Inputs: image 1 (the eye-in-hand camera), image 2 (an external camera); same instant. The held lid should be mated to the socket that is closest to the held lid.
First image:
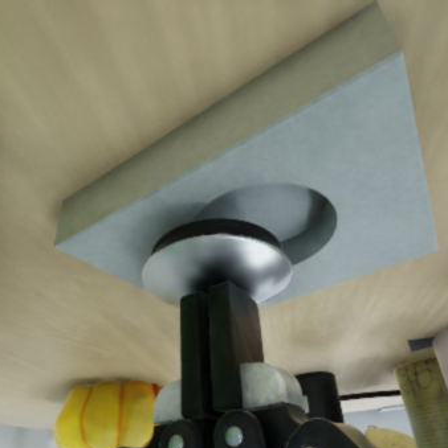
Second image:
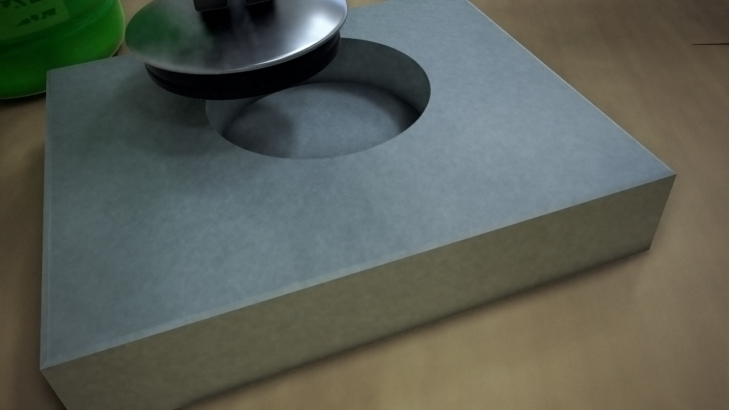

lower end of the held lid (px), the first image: (218, 260)
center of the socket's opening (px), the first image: (263, 235)
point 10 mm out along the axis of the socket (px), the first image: (266, 258)
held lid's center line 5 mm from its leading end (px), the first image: (218, 272)
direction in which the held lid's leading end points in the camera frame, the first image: [-0.08, -0.87, 0.48]
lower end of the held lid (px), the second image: (244, 49)
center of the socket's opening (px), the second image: (318, 90)
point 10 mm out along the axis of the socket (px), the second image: (314, 53)
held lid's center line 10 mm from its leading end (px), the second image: (236, 9)
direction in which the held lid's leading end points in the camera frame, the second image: [0.06, 0.75, 0.66]
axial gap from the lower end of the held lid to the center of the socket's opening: 9.5 mm
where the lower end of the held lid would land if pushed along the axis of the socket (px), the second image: (251, 84)
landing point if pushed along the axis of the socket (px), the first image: (216, 238)

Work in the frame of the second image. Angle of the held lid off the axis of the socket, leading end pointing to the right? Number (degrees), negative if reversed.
1

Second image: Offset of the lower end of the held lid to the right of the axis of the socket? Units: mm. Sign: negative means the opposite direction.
-15.9

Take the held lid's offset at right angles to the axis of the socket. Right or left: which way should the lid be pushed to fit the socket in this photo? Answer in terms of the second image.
It should be pushed to the right.

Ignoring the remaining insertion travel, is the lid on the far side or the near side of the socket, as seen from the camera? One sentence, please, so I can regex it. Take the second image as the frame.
It is on the far side.

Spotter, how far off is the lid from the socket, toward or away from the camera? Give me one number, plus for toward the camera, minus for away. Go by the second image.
-6.9 mm

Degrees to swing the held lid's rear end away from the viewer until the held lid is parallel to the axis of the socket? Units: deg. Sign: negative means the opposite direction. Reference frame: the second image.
-1

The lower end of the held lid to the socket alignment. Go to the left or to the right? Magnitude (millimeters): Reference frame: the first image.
right, 17.3 mm
